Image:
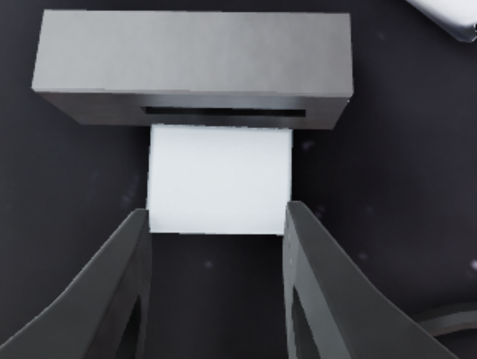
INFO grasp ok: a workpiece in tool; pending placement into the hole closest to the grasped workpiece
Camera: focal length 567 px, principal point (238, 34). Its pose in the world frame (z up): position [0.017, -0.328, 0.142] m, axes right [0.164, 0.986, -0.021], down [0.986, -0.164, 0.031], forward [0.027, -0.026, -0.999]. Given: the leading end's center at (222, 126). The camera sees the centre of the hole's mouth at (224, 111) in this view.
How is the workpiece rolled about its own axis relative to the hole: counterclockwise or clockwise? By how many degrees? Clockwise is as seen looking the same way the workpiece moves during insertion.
clockwise, 9°
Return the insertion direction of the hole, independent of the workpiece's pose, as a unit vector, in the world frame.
[-0.91, 0.17, -0.39]
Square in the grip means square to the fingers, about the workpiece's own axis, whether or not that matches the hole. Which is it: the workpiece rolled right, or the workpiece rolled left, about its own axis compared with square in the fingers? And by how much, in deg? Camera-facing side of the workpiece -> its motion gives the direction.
right, 5°
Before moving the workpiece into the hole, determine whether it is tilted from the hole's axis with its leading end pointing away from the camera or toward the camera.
toward
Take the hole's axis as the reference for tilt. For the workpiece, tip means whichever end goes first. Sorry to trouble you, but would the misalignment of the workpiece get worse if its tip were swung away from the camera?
No
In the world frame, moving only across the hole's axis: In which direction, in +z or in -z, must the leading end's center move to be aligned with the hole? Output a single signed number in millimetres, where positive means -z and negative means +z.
-5.6
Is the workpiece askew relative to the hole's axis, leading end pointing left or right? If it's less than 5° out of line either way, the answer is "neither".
neither
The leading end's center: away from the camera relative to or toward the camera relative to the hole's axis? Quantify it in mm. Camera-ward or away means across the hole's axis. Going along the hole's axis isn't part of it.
away, 6.0 mm
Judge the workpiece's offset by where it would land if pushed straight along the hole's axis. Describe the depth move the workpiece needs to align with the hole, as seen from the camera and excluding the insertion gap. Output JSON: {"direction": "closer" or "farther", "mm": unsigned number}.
{"direction": "closer", "mm": 6.0}
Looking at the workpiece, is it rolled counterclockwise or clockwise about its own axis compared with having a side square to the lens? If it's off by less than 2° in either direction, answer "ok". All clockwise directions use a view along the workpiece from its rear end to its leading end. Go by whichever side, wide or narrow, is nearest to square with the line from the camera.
clockwise
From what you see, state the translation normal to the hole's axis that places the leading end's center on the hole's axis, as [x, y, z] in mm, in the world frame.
[-2.2, 0.9, 5.6]
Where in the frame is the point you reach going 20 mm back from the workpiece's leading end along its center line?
(217, 232)
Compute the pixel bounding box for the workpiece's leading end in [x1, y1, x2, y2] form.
[151, 124, 292, 129]
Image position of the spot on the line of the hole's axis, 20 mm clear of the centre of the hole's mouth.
(219, 224)
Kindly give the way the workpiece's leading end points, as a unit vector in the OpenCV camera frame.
[0.04, -0.99, 0.14]
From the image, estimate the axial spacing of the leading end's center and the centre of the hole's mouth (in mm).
1.6 mm
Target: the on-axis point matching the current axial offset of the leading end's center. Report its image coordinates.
(223, 120)
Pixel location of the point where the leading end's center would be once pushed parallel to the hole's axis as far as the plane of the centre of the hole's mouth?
(222, 118)
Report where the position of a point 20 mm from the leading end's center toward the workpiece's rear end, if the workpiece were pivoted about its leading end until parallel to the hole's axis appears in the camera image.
(218, 234)
